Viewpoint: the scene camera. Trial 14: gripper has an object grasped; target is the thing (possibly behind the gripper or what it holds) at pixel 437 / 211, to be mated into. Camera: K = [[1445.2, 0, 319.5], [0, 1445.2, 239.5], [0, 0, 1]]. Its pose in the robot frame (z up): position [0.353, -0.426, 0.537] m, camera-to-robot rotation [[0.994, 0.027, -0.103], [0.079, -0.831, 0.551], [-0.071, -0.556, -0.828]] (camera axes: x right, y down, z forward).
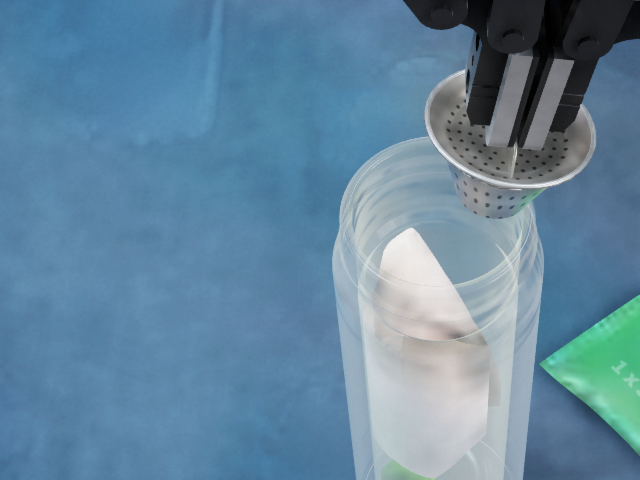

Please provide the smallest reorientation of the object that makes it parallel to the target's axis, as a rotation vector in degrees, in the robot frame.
[8, -9, 0]

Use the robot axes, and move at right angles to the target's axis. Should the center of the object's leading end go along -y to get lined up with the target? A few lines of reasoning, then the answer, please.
Move right ≈ -15.1 mm, along [1.00, 0.01, 0.00]
Move farther from the camera ≈ -3.5 mm, along [-0.01, 1.00, 0.00]
y: -15.1 × 0.01 + -3.5 × 1.0 = -3.7 mm
Answer: yes

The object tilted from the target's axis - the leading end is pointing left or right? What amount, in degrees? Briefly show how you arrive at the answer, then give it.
Leading end at x=491, y=192
10 mm back along its center line: x=498, y=167
If it were straight, that would be at x=492, y=171
The difference has a component of 6.0 px right
At about 3.66 px/mm, that's 6.0 / 3.66 = 1.6 mm
Its back end leans asin(1.6 / 10) = 9° that way, so its leading end points left
Answer: 9 degrees left

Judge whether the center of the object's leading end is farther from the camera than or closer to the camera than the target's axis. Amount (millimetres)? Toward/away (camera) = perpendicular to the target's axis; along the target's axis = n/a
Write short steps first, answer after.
Leading end at x=491, y=192, target at x=437, y=211
Gap along the axis ≈ 4.9 mm
Pushed straight in, it lands at x=490, y=202
Its miss has a component of 10.2 px farther from the camera
Scale that way ≈ 2.89 px/mm
Offset = 10.2 / 2.89 = 3.5 mm
Answer: 3.5 mm farther

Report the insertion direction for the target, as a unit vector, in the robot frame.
[0.00, 0.00, -1.00]

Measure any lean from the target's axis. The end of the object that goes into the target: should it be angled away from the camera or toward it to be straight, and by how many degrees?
Away from the camera, 8°

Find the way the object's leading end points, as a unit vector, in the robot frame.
[-0.16, -0.14, -0.98]

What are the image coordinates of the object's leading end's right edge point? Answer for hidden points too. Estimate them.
x=528, y=197

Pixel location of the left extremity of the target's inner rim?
x=350, y=210

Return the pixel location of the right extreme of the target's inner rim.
x=524, y=213

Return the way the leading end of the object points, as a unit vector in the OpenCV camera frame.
[-0.10, 0.65, 0.75]

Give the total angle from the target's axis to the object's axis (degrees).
12
